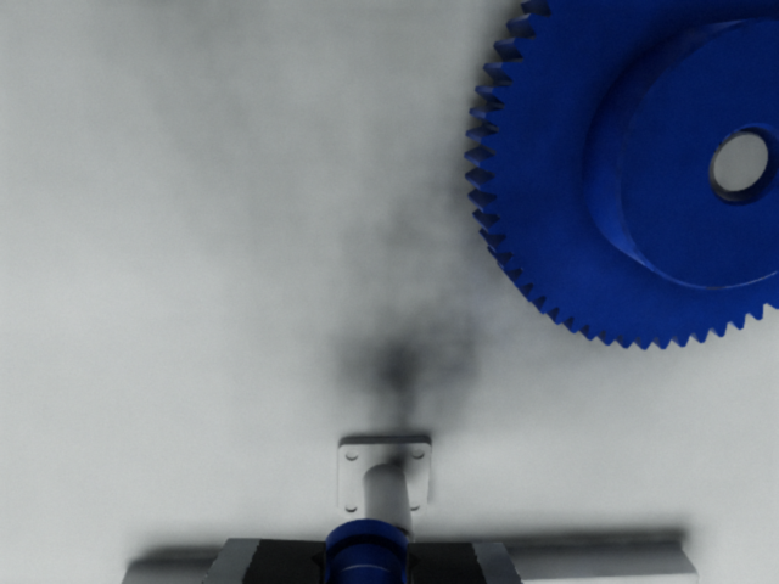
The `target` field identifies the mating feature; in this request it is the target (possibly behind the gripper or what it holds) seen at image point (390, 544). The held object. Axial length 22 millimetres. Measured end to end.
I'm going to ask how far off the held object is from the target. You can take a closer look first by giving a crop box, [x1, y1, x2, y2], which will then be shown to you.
[290, 424, 450, 584]
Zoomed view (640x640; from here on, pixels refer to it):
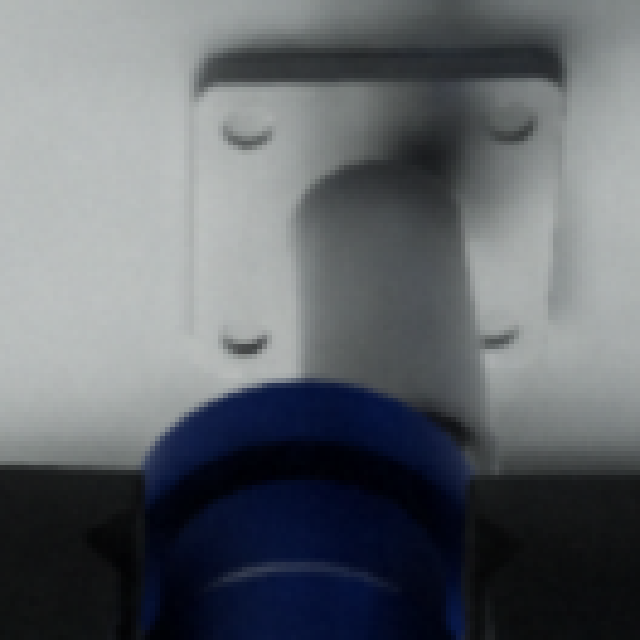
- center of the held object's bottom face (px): (306, 512)
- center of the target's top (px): (402, 480)
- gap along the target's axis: 1.4 mm
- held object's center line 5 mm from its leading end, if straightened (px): (311, 616)
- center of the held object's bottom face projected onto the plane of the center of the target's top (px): (305, 485)

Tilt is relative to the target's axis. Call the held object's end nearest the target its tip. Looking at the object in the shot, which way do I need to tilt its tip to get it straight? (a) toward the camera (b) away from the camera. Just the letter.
a

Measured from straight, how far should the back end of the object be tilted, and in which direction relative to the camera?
2°, away from the camera
